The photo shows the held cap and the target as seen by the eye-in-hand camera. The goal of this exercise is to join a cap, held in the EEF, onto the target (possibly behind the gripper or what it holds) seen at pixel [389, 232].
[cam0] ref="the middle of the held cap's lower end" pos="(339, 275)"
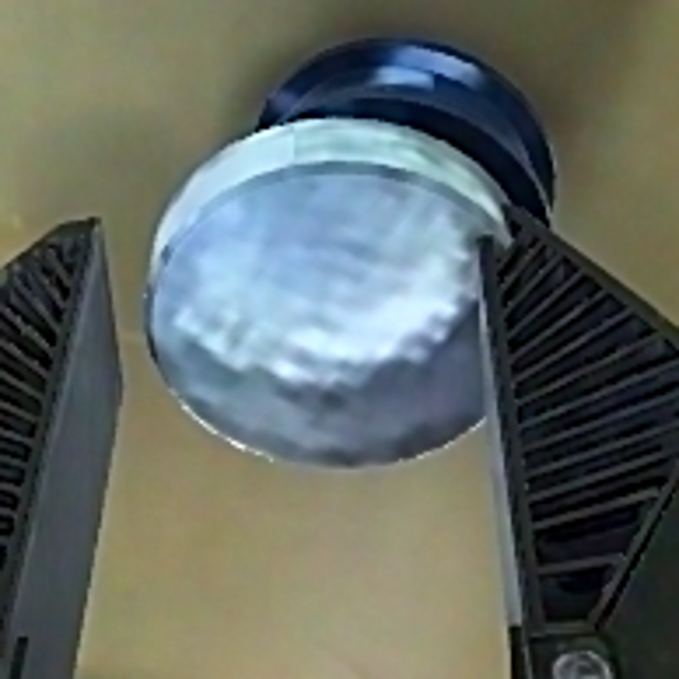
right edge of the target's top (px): (549, 271)
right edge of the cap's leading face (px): (526, 301)
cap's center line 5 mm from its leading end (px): (340, 303)
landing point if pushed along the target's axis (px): (351, 229)
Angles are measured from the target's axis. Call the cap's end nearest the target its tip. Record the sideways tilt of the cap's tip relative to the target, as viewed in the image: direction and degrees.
Left, 9°
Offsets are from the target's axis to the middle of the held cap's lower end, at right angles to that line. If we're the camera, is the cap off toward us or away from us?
away from us
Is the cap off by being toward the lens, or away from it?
Away from the lens, 1.0 mm.
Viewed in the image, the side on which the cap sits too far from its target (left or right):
Left
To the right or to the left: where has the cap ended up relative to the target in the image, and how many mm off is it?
To the left, 4.9 mm
